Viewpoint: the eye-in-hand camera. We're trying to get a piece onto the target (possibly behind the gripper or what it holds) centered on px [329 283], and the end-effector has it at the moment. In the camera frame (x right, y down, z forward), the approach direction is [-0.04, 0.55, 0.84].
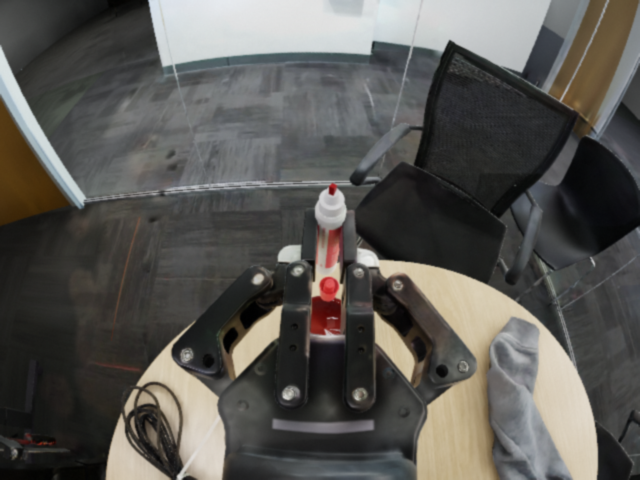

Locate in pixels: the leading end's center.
(325, 264)
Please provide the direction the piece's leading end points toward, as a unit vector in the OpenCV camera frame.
[-0.02, 0.41, 0.91]
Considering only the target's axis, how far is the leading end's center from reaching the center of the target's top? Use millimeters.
36 mm
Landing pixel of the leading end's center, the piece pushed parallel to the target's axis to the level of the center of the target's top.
(322, 283)
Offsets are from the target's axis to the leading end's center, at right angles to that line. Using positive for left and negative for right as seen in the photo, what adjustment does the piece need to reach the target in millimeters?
-6 mm
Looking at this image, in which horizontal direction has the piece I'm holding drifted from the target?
To the left.
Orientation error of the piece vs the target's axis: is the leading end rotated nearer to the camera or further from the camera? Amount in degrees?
Further, 9°
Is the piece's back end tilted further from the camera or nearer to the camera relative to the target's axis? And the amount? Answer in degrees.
Nearer, 9°
